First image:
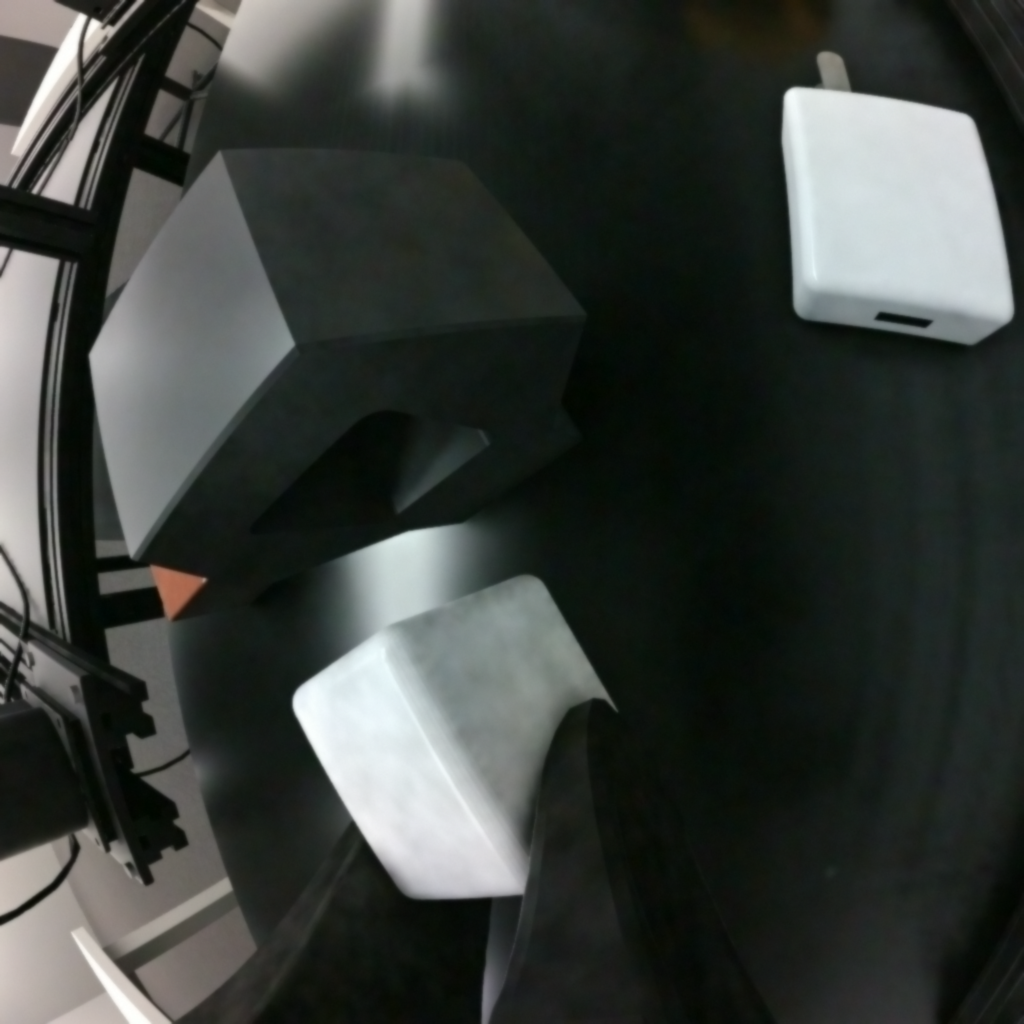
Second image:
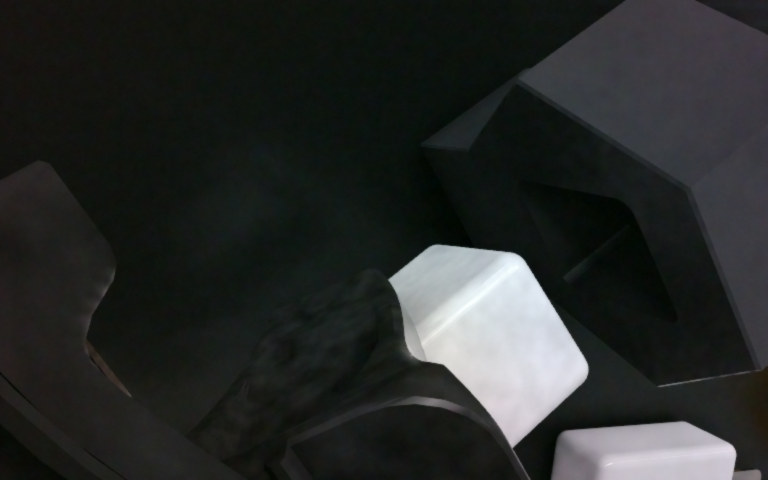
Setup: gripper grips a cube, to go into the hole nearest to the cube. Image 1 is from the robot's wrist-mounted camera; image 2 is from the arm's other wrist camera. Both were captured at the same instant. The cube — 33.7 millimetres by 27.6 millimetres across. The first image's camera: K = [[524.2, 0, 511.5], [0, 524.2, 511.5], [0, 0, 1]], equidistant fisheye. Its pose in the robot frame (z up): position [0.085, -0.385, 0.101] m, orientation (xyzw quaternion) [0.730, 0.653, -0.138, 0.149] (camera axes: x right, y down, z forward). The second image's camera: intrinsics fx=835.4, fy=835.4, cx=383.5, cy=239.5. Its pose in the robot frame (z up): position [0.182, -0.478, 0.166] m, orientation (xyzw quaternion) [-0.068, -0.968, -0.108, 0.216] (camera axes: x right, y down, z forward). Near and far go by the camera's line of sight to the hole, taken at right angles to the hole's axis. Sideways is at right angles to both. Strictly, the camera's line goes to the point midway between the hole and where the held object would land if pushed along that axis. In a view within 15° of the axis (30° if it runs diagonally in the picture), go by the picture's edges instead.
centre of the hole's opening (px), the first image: (381, 479)
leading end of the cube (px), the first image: (413, 629)
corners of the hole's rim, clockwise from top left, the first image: (240, 536), (373, 406), (502, 435), (386, 522)
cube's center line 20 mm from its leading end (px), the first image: (482, 752)
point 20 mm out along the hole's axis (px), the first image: (442, 597)
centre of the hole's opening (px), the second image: (593, 248)
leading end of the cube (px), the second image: (511, 300)
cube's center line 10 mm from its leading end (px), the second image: (472, 334)
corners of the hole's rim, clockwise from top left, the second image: (513, 178), (628, 201), (682, 327), (565, 284)
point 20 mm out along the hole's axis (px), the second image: (519, 308)
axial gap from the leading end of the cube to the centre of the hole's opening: 22.2 mm
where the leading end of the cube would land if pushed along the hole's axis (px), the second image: (596, 232)
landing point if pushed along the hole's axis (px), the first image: (346, 497)
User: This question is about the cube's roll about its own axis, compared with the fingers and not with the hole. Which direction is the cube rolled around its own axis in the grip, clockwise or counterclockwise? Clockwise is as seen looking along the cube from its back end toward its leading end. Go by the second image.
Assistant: counterclockwise
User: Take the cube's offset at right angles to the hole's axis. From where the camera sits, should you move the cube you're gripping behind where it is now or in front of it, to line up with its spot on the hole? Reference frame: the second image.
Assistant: Behind
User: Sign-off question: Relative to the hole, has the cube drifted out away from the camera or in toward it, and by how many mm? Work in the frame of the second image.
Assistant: In toward the camera, 5.6 mm
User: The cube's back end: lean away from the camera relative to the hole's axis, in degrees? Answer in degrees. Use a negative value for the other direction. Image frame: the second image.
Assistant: -1
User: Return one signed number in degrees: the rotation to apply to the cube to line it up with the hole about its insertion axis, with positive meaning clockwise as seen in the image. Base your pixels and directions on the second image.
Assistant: 9
